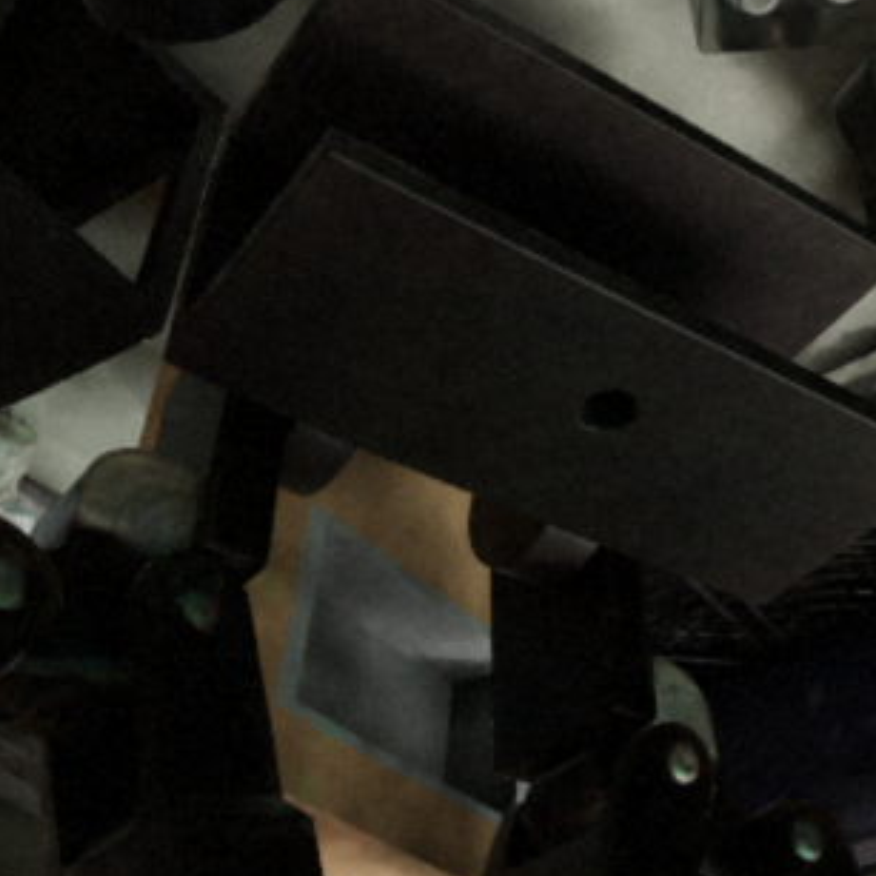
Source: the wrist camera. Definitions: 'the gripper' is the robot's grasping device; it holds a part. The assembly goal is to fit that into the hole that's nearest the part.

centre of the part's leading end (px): (380,492)
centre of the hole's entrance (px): (423,680)
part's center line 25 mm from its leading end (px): (499,388)
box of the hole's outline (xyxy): [295, 522, 524, 823]
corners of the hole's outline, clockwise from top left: (325,522), (524,663), (515,823), (295,700)
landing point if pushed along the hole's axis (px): (325,514)

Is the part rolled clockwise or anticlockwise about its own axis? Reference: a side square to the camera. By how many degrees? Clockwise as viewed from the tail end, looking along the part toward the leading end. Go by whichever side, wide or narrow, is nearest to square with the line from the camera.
34.8 deg anticlockwise

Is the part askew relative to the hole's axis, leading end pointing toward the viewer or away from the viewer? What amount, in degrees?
14.0 deg away

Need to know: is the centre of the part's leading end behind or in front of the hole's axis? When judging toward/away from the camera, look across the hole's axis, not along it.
in front

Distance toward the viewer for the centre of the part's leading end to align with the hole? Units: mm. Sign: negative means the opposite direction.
-8.3

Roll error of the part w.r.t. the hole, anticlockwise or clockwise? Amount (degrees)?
1.4 deg anticlockwise

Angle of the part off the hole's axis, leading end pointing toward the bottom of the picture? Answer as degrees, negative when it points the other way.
11.7

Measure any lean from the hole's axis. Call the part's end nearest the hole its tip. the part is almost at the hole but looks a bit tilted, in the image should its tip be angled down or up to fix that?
its tip should be angled up.
